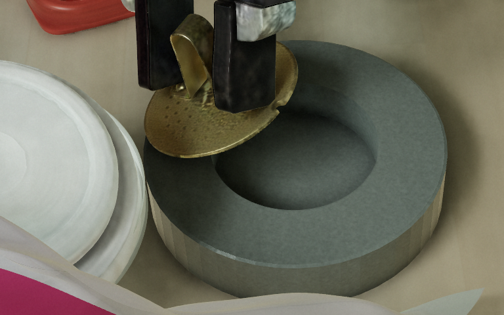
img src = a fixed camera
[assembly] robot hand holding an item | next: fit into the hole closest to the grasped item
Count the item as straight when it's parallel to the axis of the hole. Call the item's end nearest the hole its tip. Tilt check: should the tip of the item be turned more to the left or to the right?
left

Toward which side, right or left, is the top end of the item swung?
left

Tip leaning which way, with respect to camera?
Toward the camera.

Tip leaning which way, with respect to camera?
Toward the camera.

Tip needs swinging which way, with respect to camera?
Away from the camera.

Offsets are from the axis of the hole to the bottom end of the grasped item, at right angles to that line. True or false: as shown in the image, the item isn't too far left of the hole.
False

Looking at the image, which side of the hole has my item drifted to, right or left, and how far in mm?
Left, 24.5 mm

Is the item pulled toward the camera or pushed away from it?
pushed
